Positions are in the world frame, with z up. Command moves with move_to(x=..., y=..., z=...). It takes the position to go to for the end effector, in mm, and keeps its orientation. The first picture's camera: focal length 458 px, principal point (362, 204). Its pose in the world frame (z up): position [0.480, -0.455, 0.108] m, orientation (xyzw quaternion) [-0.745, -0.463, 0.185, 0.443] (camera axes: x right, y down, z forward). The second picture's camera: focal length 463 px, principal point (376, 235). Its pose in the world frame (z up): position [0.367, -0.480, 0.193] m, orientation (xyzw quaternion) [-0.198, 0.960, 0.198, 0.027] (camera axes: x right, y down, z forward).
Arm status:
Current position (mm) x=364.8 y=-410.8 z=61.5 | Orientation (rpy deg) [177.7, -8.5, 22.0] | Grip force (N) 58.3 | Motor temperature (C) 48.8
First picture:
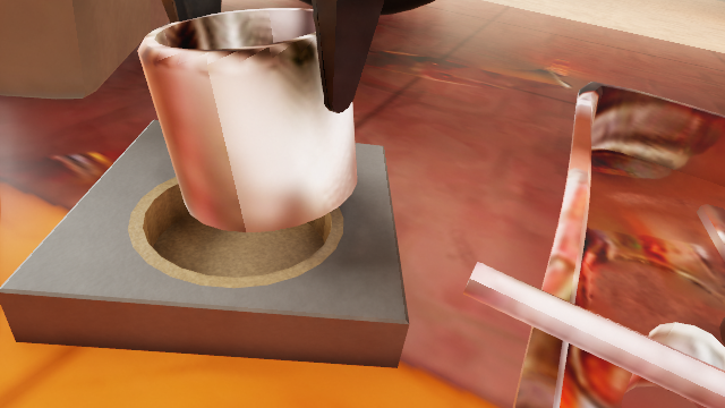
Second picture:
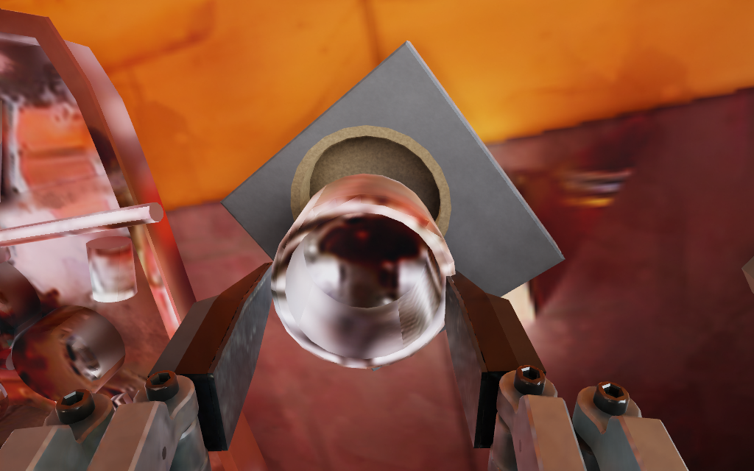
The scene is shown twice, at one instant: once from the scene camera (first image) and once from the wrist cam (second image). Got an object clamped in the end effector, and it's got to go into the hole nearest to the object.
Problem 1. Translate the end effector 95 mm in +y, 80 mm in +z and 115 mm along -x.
move_to(x=249.8, y=-315.8, z=141.5)

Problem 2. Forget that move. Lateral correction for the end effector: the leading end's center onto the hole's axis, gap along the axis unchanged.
move_to(x=369.0, y=-421.9, z=61.5)
